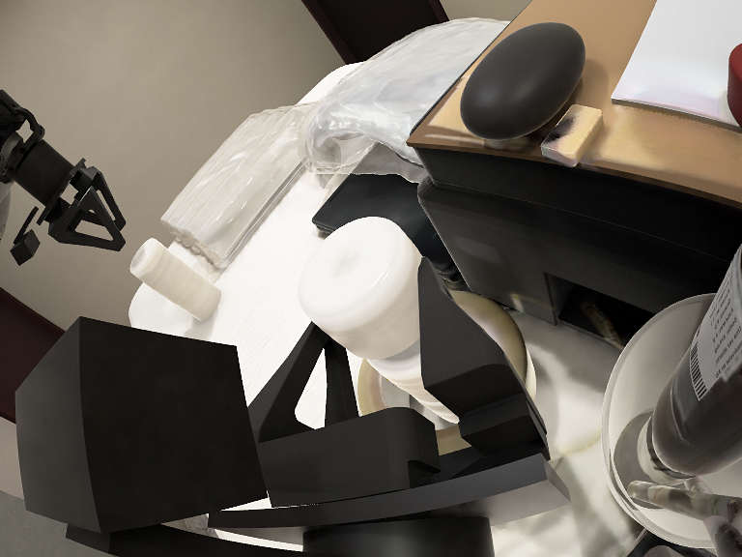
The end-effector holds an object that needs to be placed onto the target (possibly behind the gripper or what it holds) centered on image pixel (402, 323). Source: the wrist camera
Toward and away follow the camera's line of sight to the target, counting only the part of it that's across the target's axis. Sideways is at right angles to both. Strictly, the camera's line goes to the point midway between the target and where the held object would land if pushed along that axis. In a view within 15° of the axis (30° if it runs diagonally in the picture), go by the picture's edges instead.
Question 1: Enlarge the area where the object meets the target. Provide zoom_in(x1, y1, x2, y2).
zoom_in(330, 240, 500, 410)
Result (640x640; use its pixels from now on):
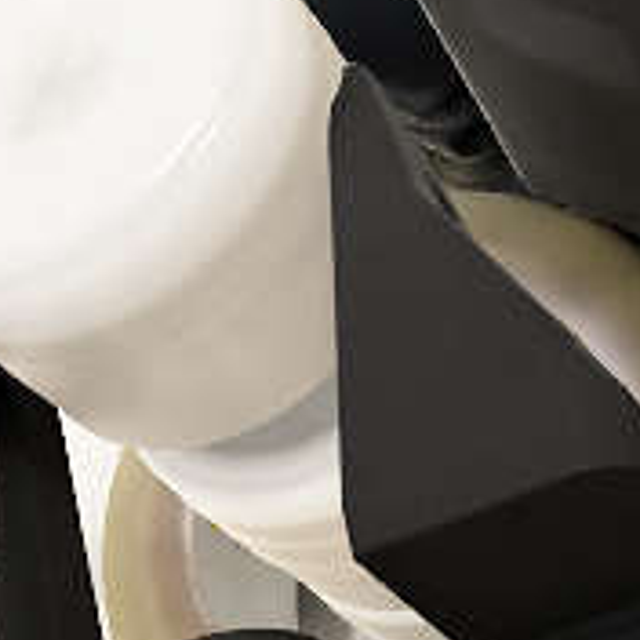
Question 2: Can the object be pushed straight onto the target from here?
Not yet. Swing the object's rear end 4° nearer to the camera, pivoting on its leading end. Then slide it straight on.
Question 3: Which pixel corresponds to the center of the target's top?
(272, 314)
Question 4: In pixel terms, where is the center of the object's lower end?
(212, 250)
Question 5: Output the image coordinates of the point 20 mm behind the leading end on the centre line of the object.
(124, 159)
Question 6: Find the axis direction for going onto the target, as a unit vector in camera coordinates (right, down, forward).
[0.49, 0.54, 0.69]
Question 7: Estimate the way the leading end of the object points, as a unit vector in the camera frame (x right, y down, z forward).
[0.53, 0.56, 0.64]
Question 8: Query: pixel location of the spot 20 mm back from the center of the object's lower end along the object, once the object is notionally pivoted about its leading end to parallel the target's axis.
(131, 164)
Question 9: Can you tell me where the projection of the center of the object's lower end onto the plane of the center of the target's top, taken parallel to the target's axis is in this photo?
(274, 314)
